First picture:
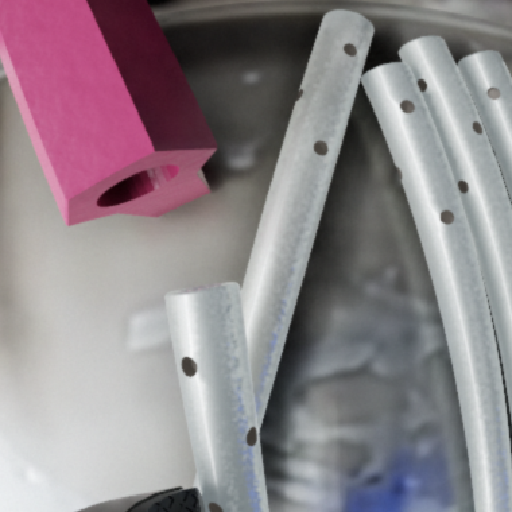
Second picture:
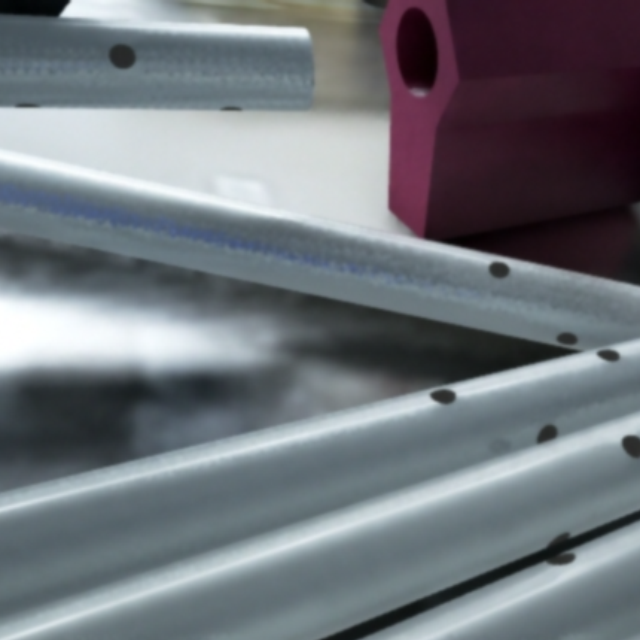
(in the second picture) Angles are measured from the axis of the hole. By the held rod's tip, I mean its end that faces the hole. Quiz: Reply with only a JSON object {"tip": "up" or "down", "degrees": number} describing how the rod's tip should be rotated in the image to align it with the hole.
{"tip": "up", "degrees": 5}

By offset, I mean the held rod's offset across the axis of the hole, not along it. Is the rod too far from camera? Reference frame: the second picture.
No

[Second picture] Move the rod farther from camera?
Yes

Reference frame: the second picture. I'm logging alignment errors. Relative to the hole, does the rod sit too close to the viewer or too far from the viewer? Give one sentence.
It sits too close to the viewer.

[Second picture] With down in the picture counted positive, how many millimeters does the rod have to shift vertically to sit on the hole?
-2 mm

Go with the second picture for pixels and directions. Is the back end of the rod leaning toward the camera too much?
No

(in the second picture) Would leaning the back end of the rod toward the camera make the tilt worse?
No
